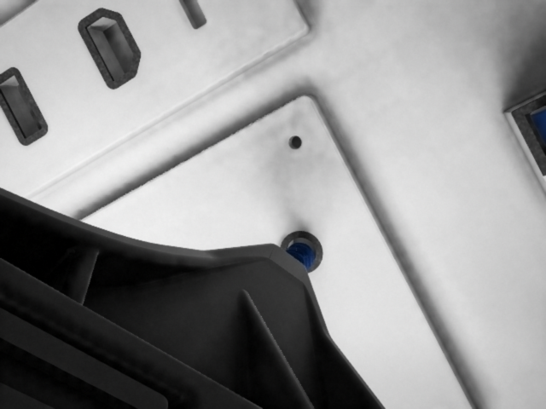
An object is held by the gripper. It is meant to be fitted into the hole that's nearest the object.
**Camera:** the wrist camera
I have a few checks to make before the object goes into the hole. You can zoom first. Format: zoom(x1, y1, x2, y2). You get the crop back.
zoom(270, 210, 370, 310)
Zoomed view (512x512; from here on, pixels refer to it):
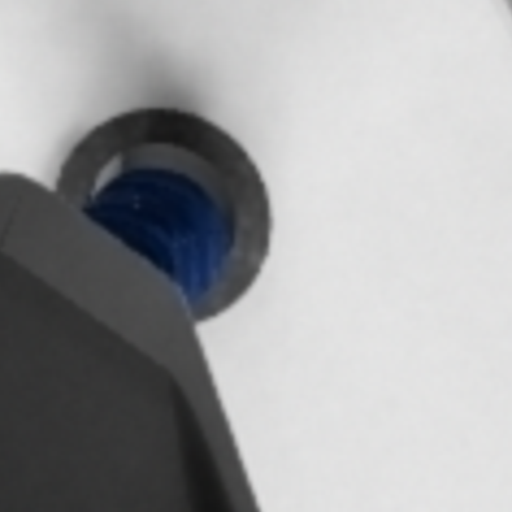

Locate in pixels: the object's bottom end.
x=158, y=234

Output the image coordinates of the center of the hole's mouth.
x=160, y=218

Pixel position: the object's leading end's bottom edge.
x=159, y=303

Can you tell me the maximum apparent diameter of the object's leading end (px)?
146 px

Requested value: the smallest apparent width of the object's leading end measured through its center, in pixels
131 px

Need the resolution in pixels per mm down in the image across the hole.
17.1

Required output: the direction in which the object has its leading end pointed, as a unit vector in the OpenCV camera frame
[0.32, -0.25, 0.92]

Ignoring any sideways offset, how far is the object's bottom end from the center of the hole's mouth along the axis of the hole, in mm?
3.1 mm

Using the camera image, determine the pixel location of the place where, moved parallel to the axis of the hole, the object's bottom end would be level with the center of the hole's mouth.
x=168, y=222

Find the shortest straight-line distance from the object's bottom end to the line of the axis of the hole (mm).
0.5 mm

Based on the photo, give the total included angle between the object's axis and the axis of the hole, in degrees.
8°
